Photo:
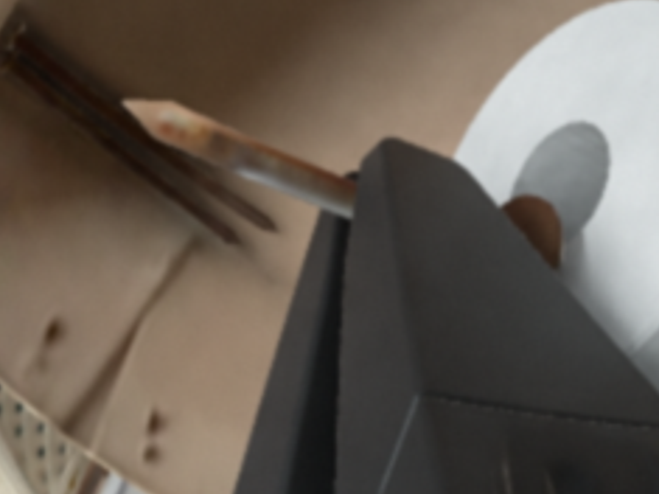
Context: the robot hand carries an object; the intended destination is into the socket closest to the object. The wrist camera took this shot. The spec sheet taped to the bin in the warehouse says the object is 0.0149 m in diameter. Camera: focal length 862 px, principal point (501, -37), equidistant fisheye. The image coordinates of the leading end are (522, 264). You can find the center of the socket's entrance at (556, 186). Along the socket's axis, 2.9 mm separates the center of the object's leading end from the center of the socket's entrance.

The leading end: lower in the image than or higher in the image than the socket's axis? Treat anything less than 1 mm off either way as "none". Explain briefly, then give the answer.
Leading end at (522, 264), socket at (556, 186)
Gap along the axis ≈ 2.9 mm
Pushed straight in, it lands at (542, 272)
Its miss has a component of 84.0 px down in the image
Scale that way ≈ 8.82 px/mm
Offset = 84.0 / 8.82 = 9.5 mm
=> Lower
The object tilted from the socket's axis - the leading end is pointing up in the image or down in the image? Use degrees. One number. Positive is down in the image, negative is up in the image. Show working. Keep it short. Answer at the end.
Leading end at (522, 264)
30 mm back along its center line: (274, 169)
If it were straight, that would be at (282, 149)
The difference has a component of 20.8 px down in the image
At about 10.7 px/mm, that's 20.8 / 10.7 = 1.9 mm
Its back end leans asin(1.9 / 30) = 4° that way, so its leading end points up in the image
=> -4
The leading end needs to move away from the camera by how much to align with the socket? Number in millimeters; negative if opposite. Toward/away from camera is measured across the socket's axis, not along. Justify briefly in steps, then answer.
Leading end at (522, 264), socket at (556, 186)
Gap along the axis ≈ 2.9 mm
Pushed straight in, it lands at (542, 272)
Its miss has a component of 25.1 px towards the camera
Scale that way ≈ 5.34 px/mm
Offset = 25.1 / 5.34 = 4.7 mm
=> 4.7
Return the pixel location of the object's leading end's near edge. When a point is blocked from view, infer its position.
(561, 286)
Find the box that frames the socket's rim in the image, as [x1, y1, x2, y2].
[508, 121, 610, 254]
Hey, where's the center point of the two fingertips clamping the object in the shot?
(401, 178)
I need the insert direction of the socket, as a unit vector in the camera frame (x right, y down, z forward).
[0.75, 0.51, 0.43]
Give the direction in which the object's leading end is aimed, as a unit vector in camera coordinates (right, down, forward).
[0.77, 0.45, 0.45]
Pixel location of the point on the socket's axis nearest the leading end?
(538, 177)
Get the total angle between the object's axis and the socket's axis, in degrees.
4°
